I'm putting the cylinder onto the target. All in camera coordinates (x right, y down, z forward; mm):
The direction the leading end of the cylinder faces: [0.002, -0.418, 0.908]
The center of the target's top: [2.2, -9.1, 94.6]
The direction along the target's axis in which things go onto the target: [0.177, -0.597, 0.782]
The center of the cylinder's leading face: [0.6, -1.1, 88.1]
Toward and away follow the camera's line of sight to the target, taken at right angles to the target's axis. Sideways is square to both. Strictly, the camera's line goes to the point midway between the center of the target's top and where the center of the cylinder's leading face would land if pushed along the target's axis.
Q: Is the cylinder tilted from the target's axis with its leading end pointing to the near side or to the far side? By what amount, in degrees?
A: far side, 15 deg
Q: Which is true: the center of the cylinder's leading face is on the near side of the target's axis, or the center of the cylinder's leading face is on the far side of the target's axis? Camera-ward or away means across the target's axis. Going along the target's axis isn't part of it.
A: far side
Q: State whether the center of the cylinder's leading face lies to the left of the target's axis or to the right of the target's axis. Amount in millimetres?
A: right, 1 mm
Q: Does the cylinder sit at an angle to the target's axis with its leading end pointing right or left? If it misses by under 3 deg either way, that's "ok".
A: left
